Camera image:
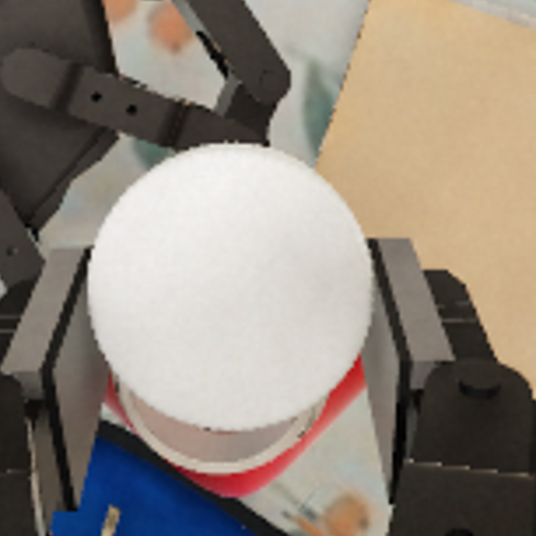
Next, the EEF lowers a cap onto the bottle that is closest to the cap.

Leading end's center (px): [232, 274]
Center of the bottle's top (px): [218, 377]
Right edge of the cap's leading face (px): [364, 274]
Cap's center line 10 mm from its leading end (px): [231, 286]
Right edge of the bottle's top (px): [320, 377]
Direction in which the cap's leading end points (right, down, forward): [0.02, -0.22, 0.98]

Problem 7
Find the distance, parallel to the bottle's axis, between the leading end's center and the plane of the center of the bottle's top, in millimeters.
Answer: Unclear when looking along the axis: about 1 to 18 mm. A look from the side would settle it.
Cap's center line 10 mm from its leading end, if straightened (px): [230, 278]

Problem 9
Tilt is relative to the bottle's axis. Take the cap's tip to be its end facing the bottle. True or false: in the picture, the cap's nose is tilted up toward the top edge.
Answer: True

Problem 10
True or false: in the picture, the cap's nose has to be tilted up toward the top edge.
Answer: False

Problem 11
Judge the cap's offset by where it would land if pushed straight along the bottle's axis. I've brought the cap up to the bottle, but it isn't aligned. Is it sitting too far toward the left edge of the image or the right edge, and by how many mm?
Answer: The right edge, 2.6 mm

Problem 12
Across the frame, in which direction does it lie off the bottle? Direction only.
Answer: right

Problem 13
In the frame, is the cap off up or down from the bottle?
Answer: up
